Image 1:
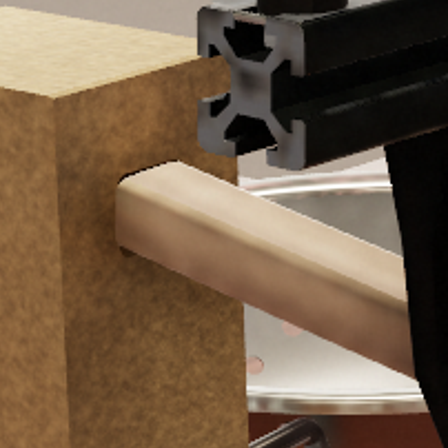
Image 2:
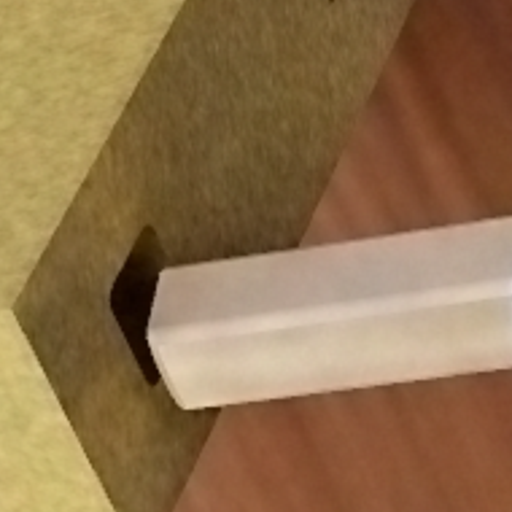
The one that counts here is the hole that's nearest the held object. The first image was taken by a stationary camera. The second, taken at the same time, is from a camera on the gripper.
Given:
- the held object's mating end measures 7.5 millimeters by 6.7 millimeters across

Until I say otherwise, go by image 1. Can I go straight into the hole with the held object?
Not yet. Swing the held object's back end 9° up in the image and 3° closer to the camera, pivoting on its leading end. Turn it 5° clockwise, as seen from its back end. Move the held object 0.0022 m farther from the camera. Then guide it straight in.
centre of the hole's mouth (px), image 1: [151, 208]
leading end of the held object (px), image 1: [142, 200]
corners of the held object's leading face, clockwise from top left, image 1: [112, 178], [173, 154], [171, 222], [112, 246]
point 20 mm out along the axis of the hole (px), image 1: [320, 243]
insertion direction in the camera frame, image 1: [-0.67, -0.14, 0.73]
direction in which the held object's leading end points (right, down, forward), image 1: [-0.67, -0.29, 0.69]
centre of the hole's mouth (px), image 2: [150, 305]
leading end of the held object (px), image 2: [164, 340]
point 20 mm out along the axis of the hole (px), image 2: [434, 298]
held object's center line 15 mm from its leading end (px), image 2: [385, 312]
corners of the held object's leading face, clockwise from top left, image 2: [153, 263], [193, 341], [175, 416], [134, 338]
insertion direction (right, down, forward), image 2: [-0.91, 0.05, 0.42]
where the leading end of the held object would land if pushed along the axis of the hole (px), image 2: [154, 340]
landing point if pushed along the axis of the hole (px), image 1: [136, 199]
